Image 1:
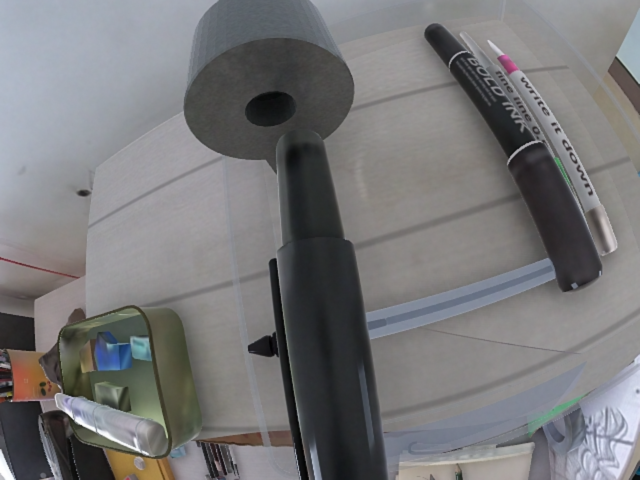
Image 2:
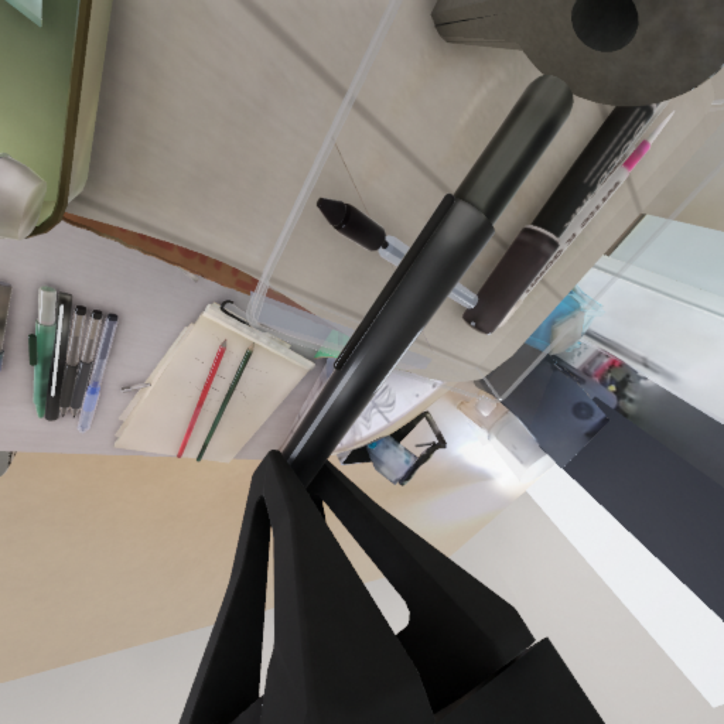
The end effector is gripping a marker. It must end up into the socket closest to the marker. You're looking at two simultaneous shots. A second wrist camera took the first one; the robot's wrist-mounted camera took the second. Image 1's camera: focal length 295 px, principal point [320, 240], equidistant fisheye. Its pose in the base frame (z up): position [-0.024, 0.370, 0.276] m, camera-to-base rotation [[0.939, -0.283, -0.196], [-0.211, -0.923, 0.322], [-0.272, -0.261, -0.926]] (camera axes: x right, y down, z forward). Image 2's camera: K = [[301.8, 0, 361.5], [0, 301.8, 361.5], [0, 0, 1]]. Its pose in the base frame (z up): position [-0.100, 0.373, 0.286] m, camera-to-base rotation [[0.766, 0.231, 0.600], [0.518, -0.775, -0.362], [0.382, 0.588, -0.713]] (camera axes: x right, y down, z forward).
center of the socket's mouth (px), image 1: [270, 109]
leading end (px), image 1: [299, 140]
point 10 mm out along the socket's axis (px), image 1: [275, 136]
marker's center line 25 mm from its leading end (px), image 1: [310, 222]
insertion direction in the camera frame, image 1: [-0.21, -0.92, 0.32]
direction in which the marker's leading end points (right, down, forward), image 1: [-0.14, -0.92, 0.36]
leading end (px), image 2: [554, 92]
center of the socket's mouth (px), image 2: [603, 21]
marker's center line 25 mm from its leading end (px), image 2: [485, 191]
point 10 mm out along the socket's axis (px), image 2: [565, 76]
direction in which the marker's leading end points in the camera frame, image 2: [0.54, -0.79, -0.29]
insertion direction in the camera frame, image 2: [0.52, -0.77, -0.36]
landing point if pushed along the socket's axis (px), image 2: [586, 45]
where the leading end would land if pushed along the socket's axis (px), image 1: [293, 115]

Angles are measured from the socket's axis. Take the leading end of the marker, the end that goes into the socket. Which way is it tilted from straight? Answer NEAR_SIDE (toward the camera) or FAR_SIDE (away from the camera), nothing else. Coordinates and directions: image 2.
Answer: FAR_SIDE

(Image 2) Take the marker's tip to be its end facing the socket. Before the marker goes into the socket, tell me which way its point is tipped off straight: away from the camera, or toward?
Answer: Away

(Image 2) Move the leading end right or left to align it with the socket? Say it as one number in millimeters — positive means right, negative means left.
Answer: 0.1

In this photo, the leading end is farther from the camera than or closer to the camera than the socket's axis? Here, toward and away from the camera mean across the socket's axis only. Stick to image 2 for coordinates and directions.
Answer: farther

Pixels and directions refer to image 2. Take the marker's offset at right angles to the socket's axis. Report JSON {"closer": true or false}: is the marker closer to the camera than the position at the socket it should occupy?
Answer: {"closer": false}
